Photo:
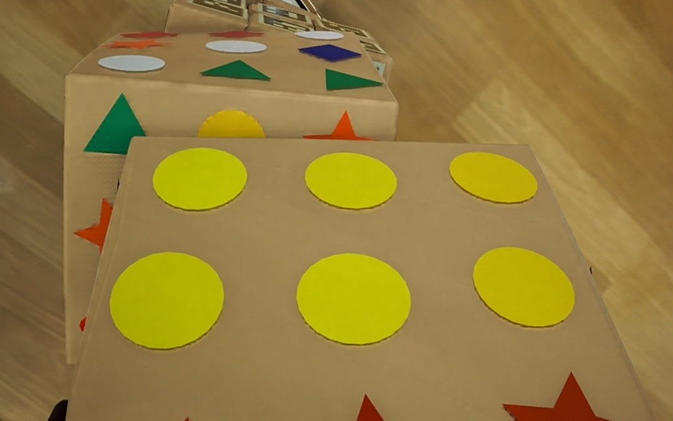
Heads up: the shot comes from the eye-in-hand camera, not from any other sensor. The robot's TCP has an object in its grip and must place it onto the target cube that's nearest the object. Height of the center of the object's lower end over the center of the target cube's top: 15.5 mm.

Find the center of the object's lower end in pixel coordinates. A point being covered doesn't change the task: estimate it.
(322, 267)
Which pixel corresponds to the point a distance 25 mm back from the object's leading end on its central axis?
(339, 409)
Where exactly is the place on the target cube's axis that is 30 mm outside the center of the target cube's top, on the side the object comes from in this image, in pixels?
(208, 336)
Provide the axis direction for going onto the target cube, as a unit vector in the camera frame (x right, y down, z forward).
[-0.10, -0.34, 0.94]
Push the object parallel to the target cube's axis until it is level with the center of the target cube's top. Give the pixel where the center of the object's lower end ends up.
(318, 227)
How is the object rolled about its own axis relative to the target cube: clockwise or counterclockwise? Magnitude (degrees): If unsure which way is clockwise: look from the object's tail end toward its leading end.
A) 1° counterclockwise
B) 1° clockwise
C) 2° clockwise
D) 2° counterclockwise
D
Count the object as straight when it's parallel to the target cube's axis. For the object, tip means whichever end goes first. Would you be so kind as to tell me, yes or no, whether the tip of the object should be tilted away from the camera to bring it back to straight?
Yes
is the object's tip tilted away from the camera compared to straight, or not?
no
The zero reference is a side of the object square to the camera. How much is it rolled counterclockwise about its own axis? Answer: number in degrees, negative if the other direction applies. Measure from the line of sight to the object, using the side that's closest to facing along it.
-10
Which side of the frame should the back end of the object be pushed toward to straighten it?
Left
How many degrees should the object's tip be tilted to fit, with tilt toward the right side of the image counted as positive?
4°
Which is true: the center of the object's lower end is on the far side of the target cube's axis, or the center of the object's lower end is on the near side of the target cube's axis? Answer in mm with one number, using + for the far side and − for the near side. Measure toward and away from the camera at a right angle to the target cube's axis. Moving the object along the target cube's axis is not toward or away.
-3.8
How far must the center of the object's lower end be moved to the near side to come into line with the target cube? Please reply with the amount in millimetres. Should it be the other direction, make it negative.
-3.8
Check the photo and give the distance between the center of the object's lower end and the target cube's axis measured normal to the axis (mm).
16.9 mm
